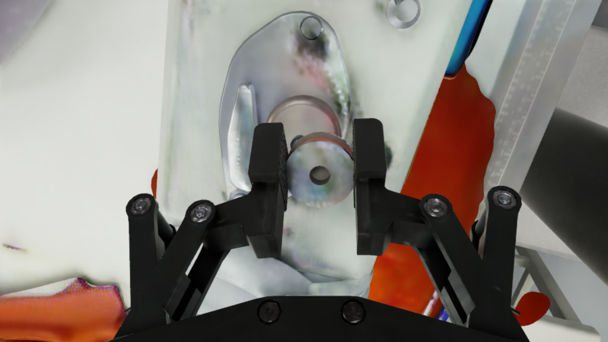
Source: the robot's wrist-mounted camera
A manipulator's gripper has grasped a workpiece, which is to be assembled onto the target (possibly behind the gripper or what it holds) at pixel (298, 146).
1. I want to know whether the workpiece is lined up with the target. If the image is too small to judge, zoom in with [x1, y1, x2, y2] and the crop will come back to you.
[250, 90, 370, 210]
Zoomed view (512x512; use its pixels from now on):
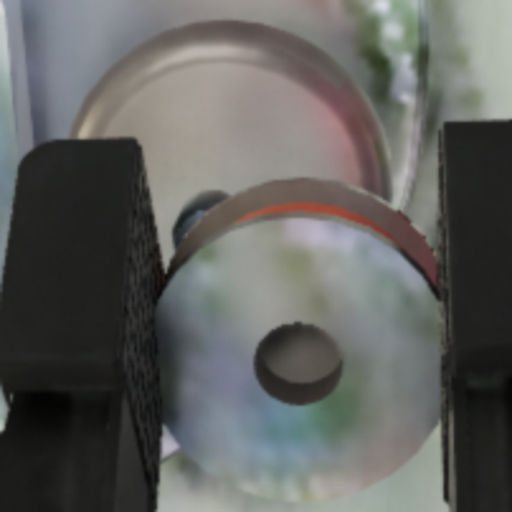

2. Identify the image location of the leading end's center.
[304, 318]

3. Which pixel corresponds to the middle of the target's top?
[206, 240]

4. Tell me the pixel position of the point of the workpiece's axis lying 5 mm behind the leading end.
[301, 345]

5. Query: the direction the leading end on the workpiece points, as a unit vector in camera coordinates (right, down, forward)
[0.08, -0.39, 0.92]

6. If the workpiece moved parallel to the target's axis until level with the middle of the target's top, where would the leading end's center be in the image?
[309, 283]

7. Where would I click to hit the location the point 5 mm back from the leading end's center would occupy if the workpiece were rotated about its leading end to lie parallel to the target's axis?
[301, 341]

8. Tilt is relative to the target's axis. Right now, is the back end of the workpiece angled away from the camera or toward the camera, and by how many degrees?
Away from the camera, 3 degrees

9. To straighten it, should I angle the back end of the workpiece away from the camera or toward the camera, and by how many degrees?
Toward the camera, 3 degrees

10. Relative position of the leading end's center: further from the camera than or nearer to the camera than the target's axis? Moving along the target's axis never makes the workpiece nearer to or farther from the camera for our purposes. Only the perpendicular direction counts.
further

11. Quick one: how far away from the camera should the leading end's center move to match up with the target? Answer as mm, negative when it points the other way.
-1.4

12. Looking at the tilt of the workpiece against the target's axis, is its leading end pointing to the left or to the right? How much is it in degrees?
left, 1 degree

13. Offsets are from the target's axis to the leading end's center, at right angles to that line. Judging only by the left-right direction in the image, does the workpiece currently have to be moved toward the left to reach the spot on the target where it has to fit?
Yes

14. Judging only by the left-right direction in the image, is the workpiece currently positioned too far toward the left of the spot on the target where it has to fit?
No

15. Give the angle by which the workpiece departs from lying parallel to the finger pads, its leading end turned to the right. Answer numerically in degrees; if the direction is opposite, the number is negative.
1

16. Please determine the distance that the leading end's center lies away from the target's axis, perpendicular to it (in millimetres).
8.6 mm
